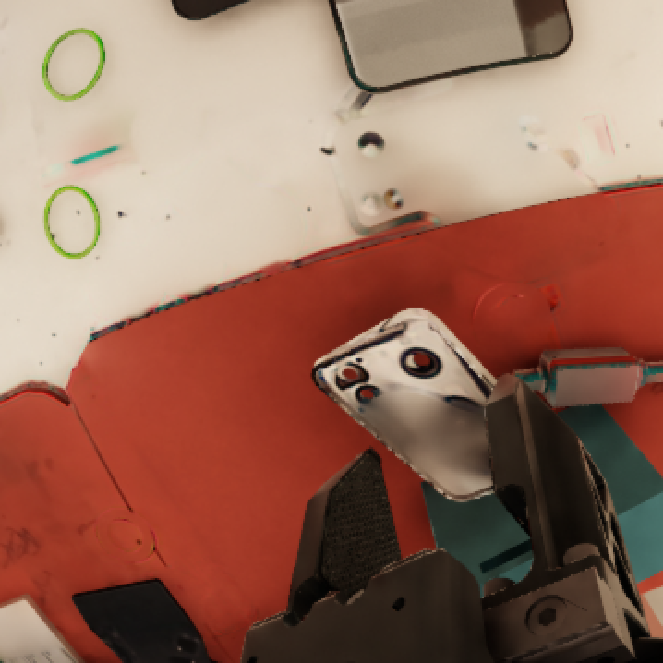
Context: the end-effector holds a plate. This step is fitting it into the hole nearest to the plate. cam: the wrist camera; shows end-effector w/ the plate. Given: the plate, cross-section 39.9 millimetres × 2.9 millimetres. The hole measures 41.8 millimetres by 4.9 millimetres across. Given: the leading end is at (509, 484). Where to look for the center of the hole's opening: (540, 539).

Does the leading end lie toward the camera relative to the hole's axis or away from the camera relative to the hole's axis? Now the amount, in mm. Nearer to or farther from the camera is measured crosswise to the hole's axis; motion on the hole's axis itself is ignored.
Away, 0.2 mm

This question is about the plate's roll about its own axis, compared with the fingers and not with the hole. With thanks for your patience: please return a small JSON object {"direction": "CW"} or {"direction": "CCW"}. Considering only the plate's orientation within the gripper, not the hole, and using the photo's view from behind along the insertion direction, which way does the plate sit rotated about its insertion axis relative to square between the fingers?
{"direction": "CW"}

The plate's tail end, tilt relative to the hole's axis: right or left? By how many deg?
Left, 14.0°

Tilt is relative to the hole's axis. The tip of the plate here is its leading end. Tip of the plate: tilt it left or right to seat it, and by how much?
Left by 14.0°

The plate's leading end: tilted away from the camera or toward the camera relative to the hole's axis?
Away

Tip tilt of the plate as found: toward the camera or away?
As found, the tip is tilted 3.0° away from the camera.

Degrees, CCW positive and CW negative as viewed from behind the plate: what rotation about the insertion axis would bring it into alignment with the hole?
26.4°

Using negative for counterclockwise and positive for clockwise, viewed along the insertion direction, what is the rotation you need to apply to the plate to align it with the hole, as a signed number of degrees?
-26.4°

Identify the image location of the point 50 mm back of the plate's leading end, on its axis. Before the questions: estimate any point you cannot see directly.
(393, 372)

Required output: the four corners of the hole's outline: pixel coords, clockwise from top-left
(478, 564), (596, 505), (602, 514), (482, 574)

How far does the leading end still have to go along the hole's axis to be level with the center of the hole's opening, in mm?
24.9 mm

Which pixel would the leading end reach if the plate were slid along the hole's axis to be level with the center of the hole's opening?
(538, 540)

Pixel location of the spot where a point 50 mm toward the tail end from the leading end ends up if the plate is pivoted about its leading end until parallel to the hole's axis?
(433, 339)
